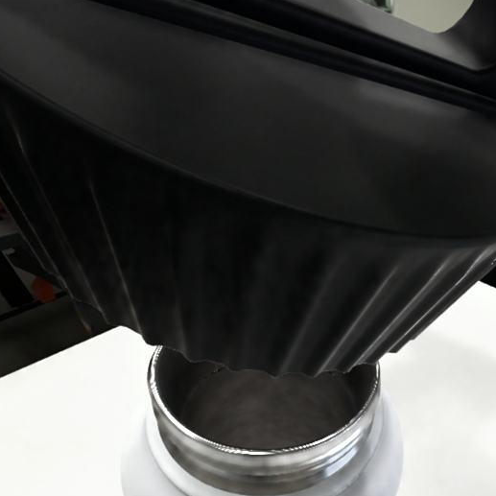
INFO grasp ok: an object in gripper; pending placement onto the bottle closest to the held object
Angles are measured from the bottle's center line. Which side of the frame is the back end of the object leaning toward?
Right
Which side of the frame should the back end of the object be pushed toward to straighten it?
Left
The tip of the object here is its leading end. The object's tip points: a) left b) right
a
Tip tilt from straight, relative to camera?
14° away from the camera.
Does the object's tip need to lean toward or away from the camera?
It needs to lean toward the camera.
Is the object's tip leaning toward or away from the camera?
It's leaning away from the camera.
